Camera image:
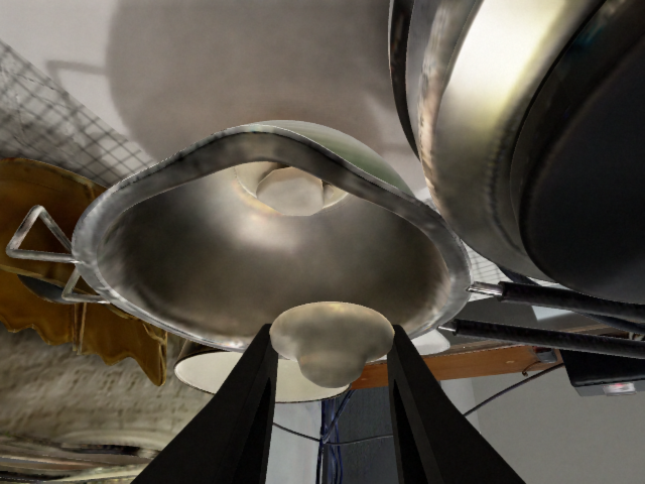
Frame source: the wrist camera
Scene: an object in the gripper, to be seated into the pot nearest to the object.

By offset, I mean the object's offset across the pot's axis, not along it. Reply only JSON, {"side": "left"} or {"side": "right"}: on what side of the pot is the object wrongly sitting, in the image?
{"side": "right"}
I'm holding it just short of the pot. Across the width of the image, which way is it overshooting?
To the right.
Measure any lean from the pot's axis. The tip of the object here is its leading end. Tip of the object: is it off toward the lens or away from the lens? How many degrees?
Away from the lens, 2°
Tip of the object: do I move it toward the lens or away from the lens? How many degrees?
Toward the lens, 2°
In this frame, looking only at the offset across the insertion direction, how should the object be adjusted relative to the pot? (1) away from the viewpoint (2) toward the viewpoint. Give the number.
1
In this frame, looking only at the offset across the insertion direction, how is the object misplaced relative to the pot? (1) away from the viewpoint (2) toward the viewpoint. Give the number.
2
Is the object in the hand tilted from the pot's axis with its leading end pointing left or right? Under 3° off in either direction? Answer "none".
none
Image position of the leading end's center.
[331, 326]
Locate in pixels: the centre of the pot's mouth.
[280, 294]
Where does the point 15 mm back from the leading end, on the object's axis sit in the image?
[331, 378]
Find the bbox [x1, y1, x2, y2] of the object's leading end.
[272, 298, 391, 347]
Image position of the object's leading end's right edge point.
[390, 329]
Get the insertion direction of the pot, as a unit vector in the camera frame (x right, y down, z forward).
[0.05, -0.82, 0.57]
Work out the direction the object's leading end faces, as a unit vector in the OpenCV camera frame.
[0.02, -0.80, 0.59]
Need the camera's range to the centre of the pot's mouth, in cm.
13.4 cm
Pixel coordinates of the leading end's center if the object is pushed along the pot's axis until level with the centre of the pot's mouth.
[333, 279]
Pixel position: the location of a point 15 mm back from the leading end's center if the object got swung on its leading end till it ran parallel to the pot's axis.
[330, 378]
